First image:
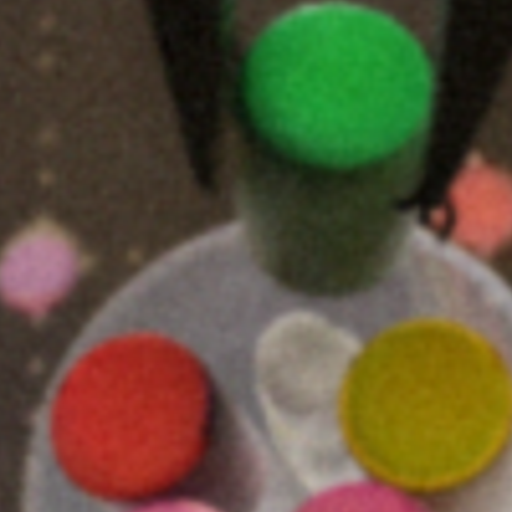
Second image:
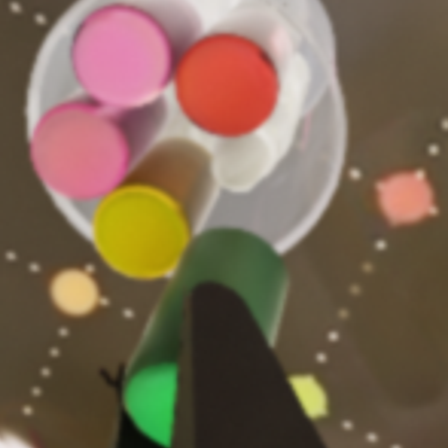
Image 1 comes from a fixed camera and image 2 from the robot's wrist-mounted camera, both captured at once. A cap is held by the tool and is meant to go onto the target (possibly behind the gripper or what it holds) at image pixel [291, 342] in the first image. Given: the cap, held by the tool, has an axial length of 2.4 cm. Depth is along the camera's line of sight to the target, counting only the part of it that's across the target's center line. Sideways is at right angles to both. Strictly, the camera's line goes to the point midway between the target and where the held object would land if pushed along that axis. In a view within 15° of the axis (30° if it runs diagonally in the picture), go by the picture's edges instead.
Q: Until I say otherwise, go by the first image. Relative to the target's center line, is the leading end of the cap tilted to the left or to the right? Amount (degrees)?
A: Left, 12°
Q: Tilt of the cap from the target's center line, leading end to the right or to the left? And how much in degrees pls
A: Left, 12°
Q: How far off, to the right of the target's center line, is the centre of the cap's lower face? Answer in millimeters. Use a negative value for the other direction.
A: 8.7
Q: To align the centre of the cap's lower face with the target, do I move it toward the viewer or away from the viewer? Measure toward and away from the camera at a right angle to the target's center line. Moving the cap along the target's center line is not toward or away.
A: Toward
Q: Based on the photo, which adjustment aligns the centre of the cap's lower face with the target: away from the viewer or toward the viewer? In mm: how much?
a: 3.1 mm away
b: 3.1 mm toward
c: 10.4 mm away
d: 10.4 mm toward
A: b
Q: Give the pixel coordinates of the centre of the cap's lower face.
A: (327, 215)
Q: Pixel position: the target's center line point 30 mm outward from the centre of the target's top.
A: (217, 223)
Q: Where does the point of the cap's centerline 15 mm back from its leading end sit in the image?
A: (332, 137)
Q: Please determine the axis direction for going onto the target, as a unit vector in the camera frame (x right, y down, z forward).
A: [0.16, 0.44, 0.89]
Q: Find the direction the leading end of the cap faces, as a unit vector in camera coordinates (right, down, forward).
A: [-0.05, 0.47, 0.88]
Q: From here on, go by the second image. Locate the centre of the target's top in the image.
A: (233, 175)
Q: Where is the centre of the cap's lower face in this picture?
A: (233, 273)
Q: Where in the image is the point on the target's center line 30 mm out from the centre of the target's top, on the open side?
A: (189, 268)
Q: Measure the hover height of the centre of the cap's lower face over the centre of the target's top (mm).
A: 15.2 mm
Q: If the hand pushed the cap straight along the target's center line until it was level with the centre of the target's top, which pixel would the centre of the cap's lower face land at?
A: (250, 226)
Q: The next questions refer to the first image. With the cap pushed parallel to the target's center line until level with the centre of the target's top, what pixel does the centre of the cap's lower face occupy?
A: (354, 275)
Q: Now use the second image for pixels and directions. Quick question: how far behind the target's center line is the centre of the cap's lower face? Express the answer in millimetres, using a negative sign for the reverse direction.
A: 7.2
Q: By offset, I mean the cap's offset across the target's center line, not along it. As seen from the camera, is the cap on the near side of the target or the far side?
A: far
